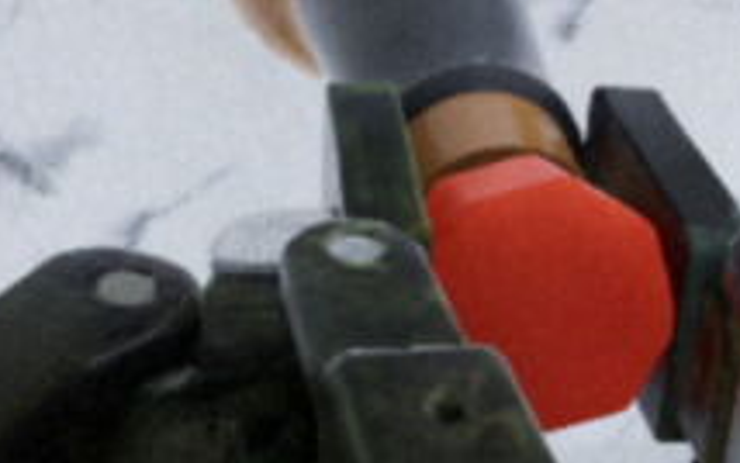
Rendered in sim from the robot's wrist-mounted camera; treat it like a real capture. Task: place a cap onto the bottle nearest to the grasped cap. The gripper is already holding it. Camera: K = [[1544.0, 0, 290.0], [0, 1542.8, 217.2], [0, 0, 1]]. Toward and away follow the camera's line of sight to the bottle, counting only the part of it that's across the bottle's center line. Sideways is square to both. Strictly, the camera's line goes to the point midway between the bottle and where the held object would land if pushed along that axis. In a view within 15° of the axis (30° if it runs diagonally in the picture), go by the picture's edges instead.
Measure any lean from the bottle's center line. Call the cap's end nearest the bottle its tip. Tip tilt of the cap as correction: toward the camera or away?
As correction, the tip should be tilted 23° toward the camera.
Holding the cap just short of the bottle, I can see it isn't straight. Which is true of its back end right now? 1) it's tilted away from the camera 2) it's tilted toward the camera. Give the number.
2
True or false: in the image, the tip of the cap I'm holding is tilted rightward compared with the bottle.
False
